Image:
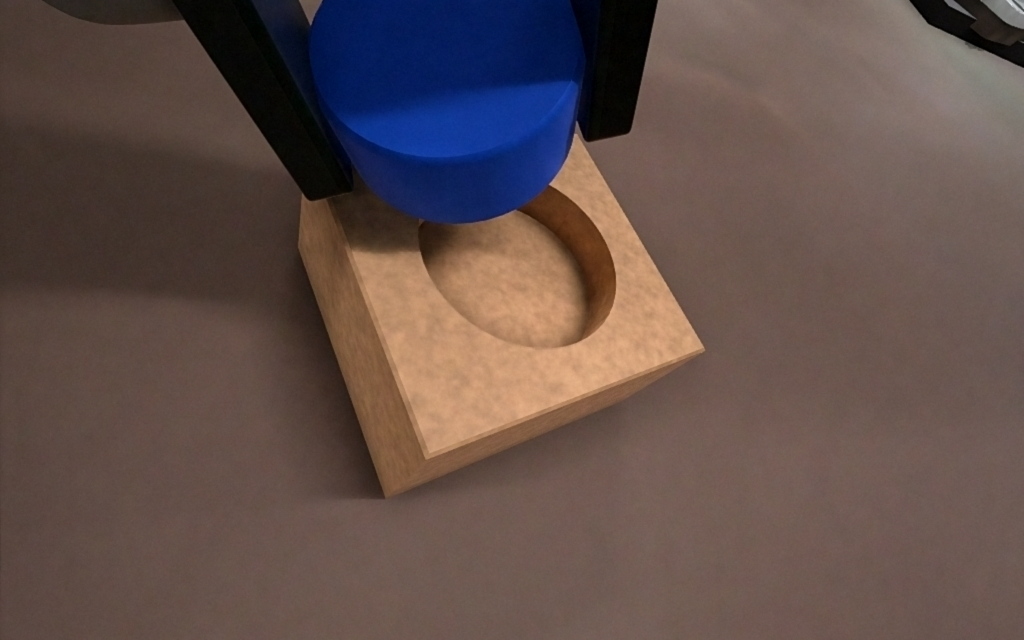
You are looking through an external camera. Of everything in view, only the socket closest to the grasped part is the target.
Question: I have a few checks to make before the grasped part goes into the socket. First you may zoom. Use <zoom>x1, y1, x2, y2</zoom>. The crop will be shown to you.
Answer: <zoom>110, 0, 690, 580</zoom>
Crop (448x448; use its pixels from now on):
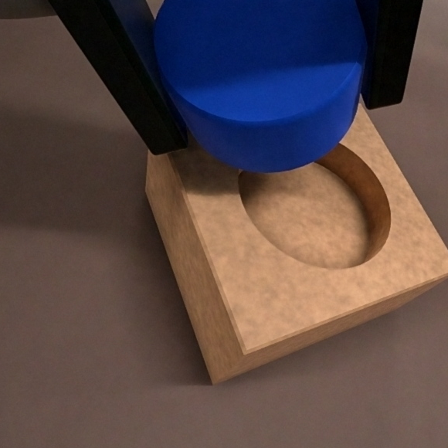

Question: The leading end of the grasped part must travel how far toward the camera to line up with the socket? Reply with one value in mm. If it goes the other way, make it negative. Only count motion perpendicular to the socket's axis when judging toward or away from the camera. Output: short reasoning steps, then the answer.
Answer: Bottom at [270, 91], socket at [319, 193]
Gap along the axis ≈ 12.1 mm
Pushed straight in, it lands at [255, 130]
Its miss has a component of 24.4 px away from the camera
Scale that way ≈ 3.04 px/mm
Offset = 24.4 / 3.04 = 8.0 mm
Final answer: 8.0

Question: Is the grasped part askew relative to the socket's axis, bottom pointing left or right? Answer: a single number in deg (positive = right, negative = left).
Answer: 16

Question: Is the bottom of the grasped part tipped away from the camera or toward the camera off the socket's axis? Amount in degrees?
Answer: Away, 23°

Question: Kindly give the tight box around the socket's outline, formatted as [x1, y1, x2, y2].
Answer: [238, 130, 390, 269]

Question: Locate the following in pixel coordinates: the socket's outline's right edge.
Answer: [389, 232]

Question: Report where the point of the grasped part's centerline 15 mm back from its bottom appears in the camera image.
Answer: [260, 37]

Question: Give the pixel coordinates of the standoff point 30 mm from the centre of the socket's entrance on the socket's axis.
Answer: [388, 95]

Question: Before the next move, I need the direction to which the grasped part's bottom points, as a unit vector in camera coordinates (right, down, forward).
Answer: [0.02, 0.25, 0.97]
